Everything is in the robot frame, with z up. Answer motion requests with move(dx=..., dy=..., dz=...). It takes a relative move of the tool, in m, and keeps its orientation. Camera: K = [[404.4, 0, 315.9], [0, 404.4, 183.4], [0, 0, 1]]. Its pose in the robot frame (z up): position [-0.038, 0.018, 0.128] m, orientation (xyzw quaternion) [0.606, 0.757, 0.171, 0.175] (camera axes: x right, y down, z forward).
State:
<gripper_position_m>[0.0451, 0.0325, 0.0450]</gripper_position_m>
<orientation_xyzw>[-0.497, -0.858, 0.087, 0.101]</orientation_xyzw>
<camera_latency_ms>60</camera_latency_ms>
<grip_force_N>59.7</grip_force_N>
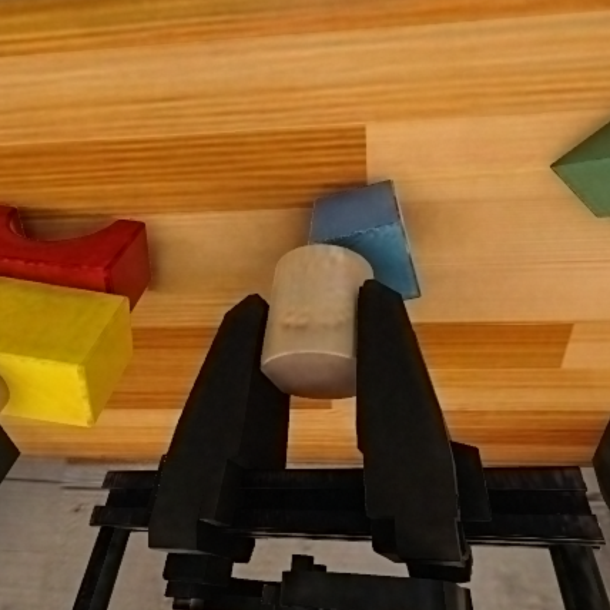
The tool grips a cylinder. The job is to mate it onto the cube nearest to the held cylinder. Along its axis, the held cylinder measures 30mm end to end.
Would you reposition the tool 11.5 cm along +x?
move(dx=0.1150, dy=0.0000, dz=0.0000)
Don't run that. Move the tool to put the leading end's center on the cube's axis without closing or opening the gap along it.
move(dx=0.0003, dy=0.0134, dz=0.0000)
